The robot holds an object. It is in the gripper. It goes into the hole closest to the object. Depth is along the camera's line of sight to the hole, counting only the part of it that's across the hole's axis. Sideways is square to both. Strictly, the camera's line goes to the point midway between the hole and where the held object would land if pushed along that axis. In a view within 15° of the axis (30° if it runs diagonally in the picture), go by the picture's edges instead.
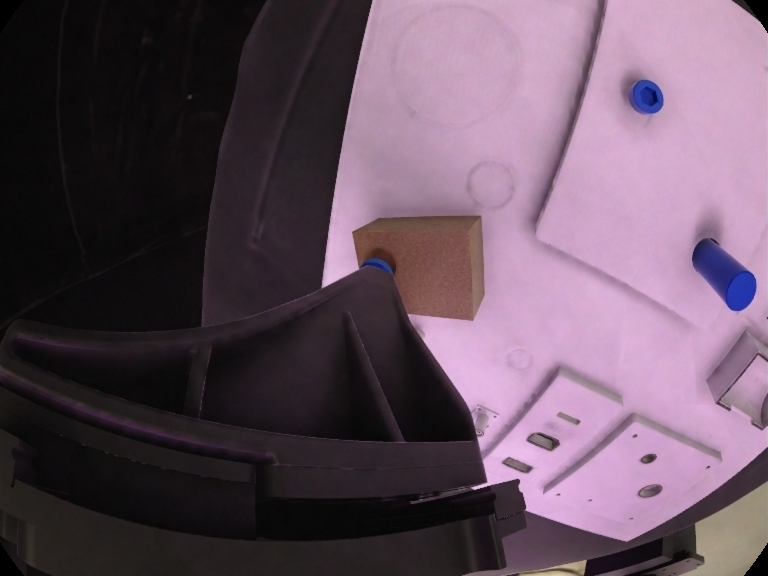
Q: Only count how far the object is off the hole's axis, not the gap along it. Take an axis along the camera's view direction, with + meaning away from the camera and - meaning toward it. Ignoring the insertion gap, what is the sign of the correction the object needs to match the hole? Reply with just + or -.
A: +
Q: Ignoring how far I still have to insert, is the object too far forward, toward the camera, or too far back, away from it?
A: It's too far forward.
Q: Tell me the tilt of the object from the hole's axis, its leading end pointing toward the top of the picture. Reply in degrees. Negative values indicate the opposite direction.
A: 13
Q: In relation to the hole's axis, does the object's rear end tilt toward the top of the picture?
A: No
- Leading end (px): [376, 272]
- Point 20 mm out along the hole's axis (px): [359, 280]
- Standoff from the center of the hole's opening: 15 mm
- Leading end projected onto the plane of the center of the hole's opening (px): [392, 259]
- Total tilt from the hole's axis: 13 degrees
